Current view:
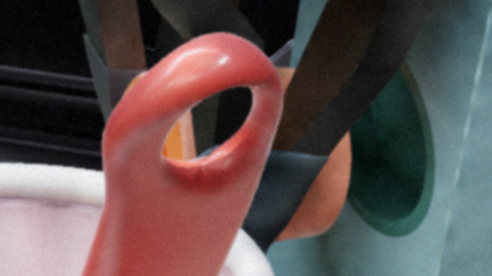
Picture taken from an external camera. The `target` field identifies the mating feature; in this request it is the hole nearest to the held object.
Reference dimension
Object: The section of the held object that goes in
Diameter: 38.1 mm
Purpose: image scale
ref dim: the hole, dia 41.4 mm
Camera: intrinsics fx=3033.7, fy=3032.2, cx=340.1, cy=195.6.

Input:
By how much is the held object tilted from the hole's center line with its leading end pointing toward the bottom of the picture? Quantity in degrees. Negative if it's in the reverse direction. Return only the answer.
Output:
11.5

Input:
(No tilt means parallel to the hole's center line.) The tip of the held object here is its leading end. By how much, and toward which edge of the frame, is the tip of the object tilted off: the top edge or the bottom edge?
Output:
11.5° toward the bottom edge

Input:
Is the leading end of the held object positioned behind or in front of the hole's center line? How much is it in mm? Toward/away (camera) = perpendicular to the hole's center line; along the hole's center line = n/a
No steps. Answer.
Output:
behind, 6.3 mm

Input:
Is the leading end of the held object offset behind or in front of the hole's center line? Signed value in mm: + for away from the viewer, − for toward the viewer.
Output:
6.3
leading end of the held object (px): (312, 153)
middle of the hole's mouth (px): (373, 129)
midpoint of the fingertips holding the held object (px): (195, 232)
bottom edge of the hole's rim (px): (397, 221)
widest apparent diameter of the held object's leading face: 166 px
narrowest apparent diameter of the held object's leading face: 78 px
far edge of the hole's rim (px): (330, 140)
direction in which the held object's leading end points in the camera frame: [0.88, -0.03, 0.48]
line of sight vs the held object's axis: 61.9 degrees
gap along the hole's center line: 12.7 mm
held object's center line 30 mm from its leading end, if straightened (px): (192, 184)
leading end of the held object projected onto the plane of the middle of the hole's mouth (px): (362, 140)
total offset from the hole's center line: 6.5 mm
